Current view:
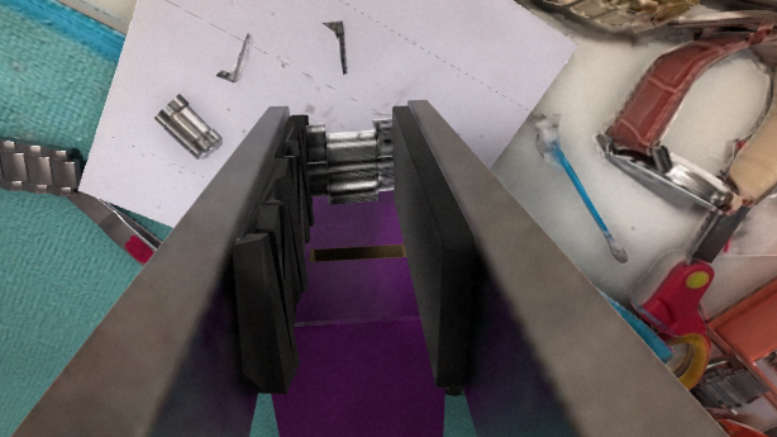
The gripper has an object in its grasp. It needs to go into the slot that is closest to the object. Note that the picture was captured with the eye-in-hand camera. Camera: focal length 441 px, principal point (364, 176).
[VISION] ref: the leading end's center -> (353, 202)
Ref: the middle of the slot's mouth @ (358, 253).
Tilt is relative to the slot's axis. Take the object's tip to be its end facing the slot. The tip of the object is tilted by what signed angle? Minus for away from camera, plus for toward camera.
+12°
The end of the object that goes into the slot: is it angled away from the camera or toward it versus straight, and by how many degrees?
Toward the camera, 12°
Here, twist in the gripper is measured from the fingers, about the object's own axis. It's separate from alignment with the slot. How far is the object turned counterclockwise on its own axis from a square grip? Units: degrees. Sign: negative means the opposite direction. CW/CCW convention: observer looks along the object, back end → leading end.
15
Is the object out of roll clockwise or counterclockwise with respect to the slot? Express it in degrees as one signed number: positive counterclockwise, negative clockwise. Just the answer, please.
16
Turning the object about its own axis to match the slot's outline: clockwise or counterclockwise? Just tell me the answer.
clockwise
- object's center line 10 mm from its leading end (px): (351, 151)
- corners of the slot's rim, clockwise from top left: (314, 249), (402, 244), (405, 256), (312, 261)
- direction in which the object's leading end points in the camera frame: [0.03, 0.98, 0.22]
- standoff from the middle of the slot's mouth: 12.1 mm
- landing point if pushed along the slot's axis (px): (357, 253)
